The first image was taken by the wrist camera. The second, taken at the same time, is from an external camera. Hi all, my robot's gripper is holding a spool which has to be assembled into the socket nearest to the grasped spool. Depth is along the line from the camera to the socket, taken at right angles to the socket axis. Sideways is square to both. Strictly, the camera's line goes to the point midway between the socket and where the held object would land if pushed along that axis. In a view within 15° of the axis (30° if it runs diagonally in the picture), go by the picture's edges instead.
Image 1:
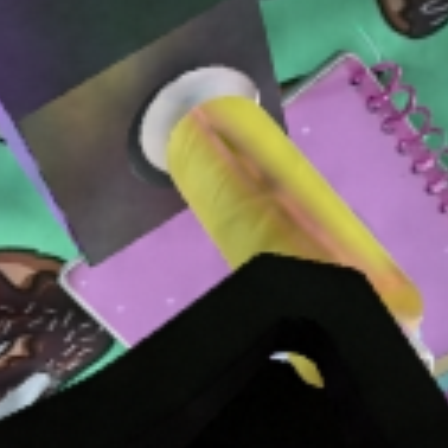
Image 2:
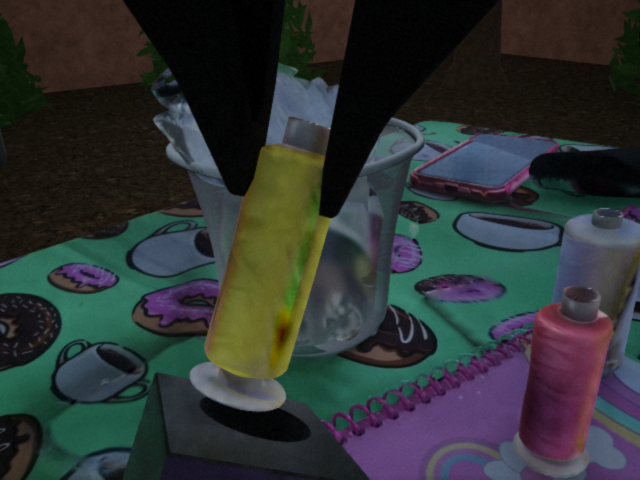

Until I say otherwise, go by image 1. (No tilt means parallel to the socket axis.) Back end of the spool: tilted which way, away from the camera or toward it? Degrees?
Toward the camera, 6°

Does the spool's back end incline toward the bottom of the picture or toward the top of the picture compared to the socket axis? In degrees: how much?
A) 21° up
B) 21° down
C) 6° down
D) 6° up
C

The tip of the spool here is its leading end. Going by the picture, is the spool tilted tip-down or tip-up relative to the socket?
tip-up

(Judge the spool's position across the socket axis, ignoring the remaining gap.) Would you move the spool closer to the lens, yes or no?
No
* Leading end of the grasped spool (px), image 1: (199, 120)
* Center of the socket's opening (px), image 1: (190, 128)
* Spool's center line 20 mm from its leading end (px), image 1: (250, 187)
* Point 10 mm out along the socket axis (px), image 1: (219, 157)
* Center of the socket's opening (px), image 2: (255, 416)
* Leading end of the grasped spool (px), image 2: (237, 387)
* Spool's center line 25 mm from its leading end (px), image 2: (266, 286)
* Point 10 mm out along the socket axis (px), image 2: (268, 376)
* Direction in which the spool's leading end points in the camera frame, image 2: [-0.28, 0.95, 0.13]
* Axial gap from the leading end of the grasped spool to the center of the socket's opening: 5.8 mm
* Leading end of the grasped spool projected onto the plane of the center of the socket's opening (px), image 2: (230, 411)
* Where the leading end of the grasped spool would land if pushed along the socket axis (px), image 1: (183, 104)

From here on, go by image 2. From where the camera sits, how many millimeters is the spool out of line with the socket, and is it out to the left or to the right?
6.1 mm, to the left

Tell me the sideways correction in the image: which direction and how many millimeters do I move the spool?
Right, 6.1 mm
